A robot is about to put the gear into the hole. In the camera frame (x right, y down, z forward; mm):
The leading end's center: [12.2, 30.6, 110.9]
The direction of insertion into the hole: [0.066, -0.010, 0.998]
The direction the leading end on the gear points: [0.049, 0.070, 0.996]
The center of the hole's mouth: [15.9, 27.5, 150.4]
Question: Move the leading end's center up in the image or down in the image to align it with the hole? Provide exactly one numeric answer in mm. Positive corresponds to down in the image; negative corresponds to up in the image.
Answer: -3
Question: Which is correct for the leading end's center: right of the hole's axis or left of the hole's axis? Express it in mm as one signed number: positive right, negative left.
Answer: -1
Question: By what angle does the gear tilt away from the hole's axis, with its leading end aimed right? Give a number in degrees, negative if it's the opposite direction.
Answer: -1
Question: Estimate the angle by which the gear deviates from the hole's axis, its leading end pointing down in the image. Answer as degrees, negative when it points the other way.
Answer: 5
